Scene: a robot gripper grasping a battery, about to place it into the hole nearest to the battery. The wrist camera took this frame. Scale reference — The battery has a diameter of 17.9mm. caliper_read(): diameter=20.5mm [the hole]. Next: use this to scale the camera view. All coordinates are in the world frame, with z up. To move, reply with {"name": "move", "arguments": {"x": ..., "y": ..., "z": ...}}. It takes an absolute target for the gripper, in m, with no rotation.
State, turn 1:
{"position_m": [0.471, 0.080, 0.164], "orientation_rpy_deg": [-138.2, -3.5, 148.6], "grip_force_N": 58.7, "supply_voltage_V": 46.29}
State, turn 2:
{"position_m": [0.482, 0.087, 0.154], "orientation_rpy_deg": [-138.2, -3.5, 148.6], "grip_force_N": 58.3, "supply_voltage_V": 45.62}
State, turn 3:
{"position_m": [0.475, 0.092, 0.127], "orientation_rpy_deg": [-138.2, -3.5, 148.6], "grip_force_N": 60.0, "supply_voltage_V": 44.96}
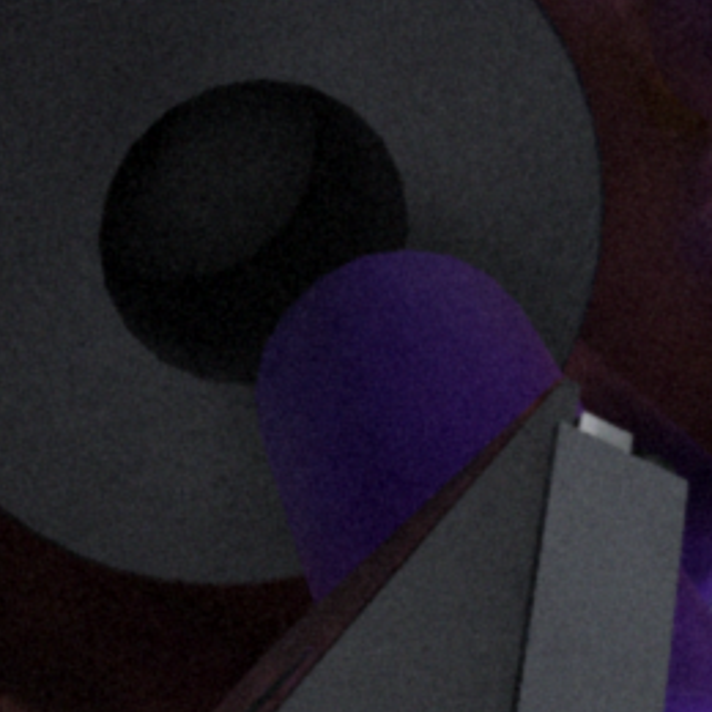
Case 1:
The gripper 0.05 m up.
{"name": "move", "arguments": {"x": 0.475, "y": 0.092, "z": 0.177}}
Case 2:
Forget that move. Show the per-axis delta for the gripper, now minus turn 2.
[-0.007, 0.005, -0.027]
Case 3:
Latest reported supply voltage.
44.96 V
